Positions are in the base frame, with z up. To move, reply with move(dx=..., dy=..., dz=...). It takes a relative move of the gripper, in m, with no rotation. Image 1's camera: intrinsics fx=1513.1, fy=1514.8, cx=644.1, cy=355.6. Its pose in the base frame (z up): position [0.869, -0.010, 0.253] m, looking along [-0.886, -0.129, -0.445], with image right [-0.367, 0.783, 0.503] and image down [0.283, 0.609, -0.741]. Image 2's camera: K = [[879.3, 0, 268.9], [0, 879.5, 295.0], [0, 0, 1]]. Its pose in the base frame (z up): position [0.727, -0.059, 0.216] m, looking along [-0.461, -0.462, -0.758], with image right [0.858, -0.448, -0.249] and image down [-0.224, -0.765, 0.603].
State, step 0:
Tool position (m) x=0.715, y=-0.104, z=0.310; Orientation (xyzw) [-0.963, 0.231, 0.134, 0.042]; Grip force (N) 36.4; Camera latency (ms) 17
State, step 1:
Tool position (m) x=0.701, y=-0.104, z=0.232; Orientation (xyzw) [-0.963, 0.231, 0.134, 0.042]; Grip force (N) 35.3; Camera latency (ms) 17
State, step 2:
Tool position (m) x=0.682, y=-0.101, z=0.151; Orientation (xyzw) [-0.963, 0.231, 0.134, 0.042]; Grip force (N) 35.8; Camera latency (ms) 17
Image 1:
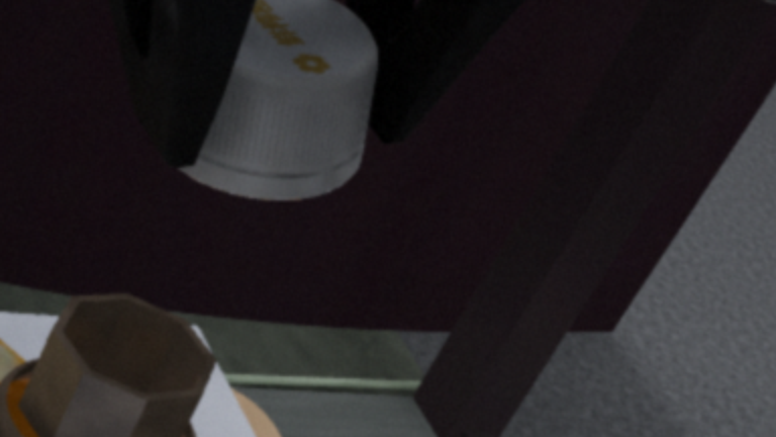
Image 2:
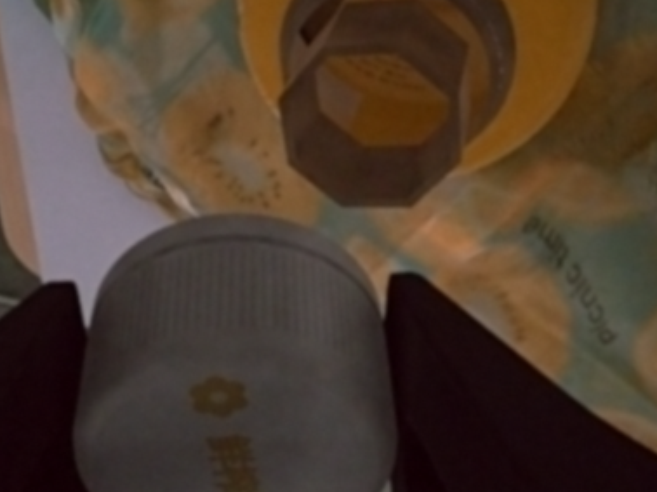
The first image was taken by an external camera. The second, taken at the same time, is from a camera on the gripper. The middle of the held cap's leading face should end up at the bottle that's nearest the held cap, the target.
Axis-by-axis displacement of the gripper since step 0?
x=-0.033, y=0.003, z=-0.159
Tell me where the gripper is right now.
x=0.682, y=-0.101, z=0.151
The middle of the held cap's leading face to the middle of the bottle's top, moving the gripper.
move(dx=0.010, dy=0.002, dz=-0.037)
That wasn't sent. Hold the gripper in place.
move(dx=0.000, dy=0.000, dz=0.000)
